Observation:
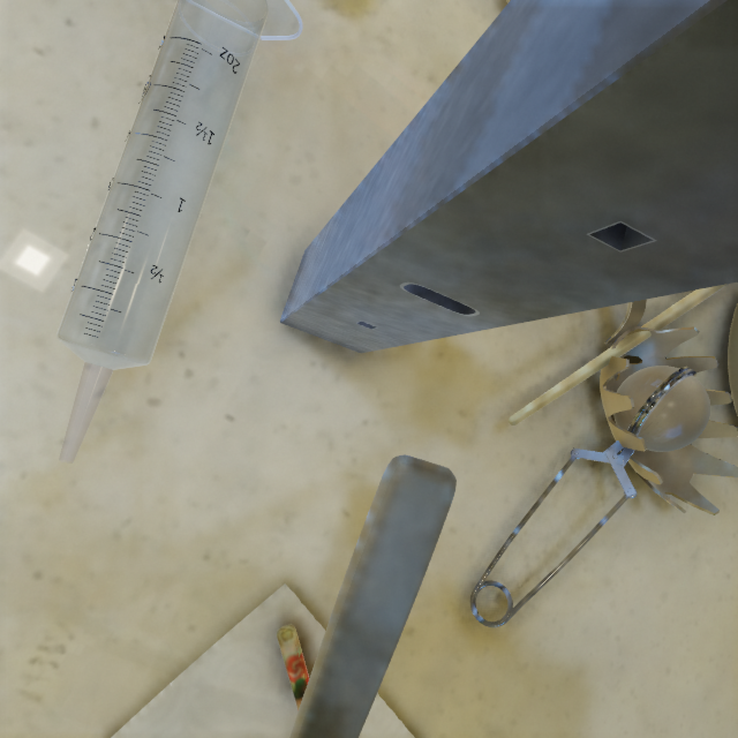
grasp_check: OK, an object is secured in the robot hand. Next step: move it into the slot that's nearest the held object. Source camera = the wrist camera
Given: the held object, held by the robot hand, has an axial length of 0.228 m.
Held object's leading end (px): (427, 462)
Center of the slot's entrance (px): (439, 299)
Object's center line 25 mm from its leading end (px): (381, 583)
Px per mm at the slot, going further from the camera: 1.3
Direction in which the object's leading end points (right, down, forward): [0.35, -0.94, -0.04]
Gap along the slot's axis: 34.3 mm
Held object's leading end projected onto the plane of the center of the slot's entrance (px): (478, 294)
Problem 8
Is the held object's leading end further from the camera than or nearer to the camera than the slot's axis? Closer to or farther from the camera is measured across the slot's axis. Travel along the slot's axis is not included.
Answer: Nearer
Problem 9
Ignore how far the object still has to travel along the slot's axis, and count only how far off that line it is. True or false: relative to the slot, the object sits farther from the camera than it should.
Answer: False
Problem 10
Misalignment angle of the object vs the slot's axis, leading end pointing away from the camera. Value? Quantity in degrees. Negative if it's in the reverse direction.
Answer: -9
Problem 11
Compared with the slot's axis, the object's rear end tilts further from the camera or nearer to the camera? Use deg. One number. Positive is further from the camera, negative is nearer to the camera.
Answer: 9
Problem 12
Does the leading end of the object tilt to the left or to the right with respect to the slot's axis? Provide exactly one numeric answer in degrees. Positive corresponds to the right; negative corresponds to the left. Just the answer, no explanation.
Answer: 4
